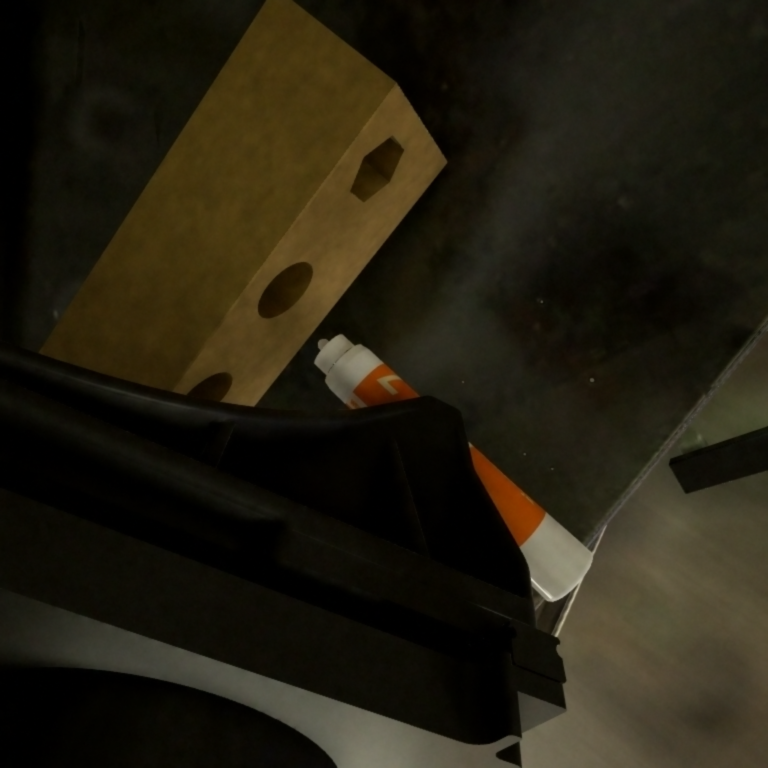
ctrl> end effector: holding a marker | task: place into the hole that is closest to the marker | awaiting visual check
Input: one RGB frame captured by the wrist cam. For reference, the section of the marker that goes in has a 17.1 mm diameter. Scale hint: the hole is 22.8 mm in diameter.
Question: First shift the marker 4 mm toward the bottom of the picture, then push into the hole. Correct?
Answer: Not yet. That move goes the wrong way. Swing the marker's back end 4.0° nearer to the camera, pivoting on its leading end. Move the marker 4 mm toward the top of the picture. Then push it straight in.
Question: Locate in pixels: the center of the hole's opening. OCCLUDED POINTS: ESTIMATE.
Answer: [286, 290]
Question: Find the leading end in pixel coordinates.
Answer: [319, 340]
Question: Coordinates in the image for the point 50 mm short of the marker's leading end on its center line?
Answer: [438, 452]
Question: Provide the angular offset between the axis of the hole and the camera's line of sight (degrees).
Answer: 63.8°
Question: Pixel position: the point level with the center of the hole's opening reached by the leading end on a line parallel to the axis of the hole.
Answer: [277, 299]
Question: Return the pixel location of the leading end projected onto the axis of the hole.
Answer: [328, 331]
